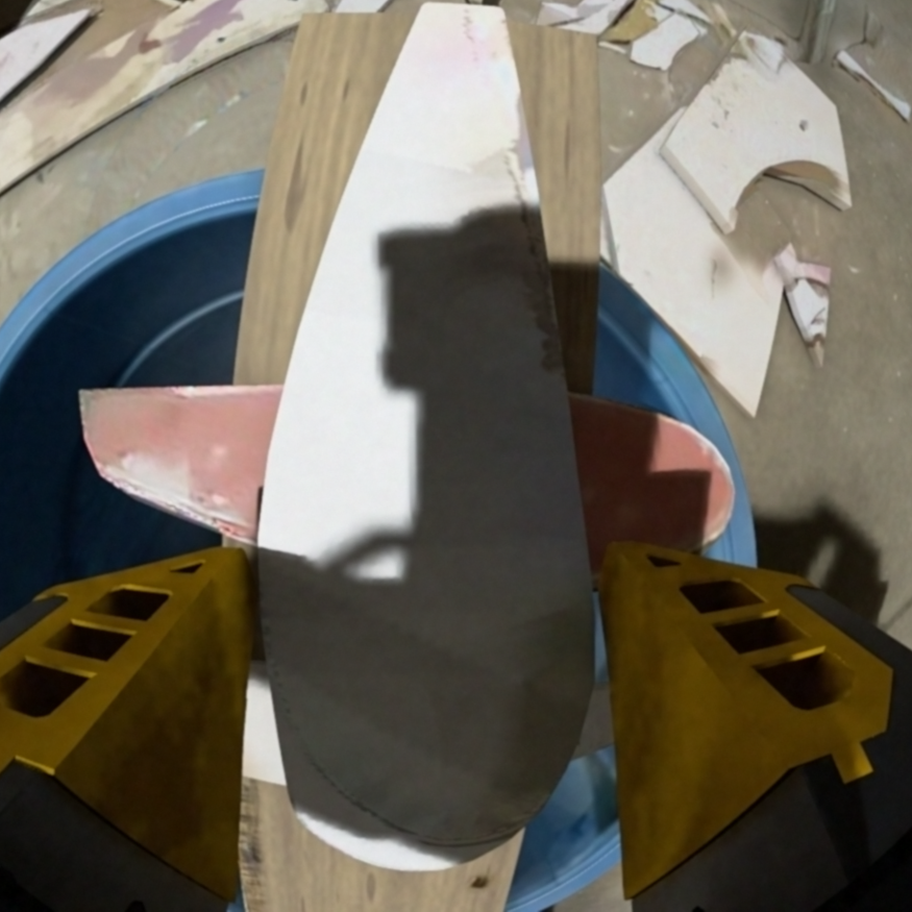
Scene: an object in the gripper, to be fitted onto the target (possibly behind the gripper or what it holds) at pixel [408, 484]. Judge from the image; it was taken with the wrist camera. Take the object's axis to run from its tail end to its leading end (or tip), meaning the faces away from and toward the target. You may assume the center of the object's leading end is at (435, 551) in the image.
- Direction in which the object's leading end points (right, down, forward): [0.01, -0.10, 0.99]
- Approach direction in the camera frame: [-0.04, 0.06, 1.00]
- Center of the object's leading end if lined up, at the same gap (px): (410, 521)
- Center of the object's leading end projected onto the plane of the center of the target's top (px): (425, 505)
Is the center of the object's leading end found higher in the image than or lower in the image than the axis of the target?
Lower
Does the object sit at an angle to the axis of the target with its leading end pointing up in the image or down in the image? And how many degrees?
9° up
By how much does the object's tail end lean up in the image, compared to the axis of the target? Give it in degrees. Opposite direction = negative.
-9
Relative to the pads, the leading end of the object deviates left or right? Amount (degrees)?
0°
